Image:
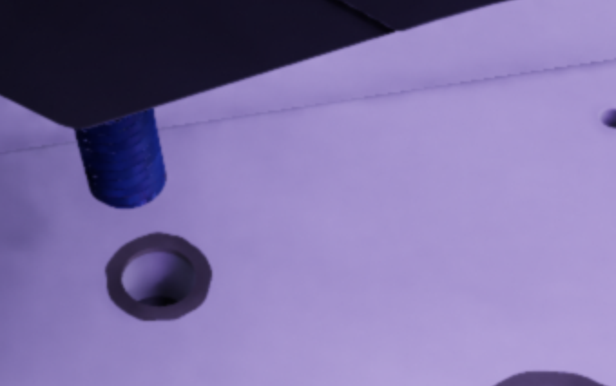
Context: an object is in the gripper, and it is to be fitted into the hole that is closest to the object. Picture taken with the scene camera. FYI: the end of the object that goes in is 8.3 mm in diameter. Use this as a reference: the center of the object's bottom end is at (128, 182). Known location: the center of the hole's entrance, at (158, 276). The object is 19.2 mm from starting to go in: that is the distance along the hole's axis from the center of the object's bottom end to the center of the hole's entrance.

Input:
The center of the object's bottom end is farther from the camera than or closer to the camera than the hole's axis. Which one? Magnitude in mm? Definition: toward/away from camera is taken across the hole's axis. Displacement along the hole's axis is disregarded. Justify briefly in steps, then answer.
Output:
Lower end at (128, 182), hole at (158, 276)
Gap along the axis ≈ 19.2 mm
Pushed straight in, it lands at (130, 291)
Its miss has a component of 14.7 px closer to the camera
Scale that way ≈ 6.78 px/mm
Offset = 14.7 / 6.78 = 2.2 mm
Answer: 2.2 mm closer

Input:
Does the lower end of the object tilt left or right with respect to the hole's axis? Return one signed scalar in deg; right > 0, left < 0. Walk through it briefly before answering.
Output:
Lower end at (128, 182)
10 mm back along its center line: (112, 115)
If it were straight, that would be at (126, 114)
The difference has a component of 14.0 px left
At about 10.16 px/mm, that's 14.0 / 10.16 = 1.4 mm
Its rear end leans asin(1.4 / 10) = 8° that way, so its lower end points right
Answer: 8
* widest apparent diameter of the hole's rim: 75 px
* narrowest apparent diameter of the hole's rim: 59 px
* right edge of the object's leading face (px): (167, 178)
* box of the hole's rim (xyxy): [121, 247, 196, 306]
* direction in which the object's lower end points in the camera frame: [0.19, 0.56, 0.81]
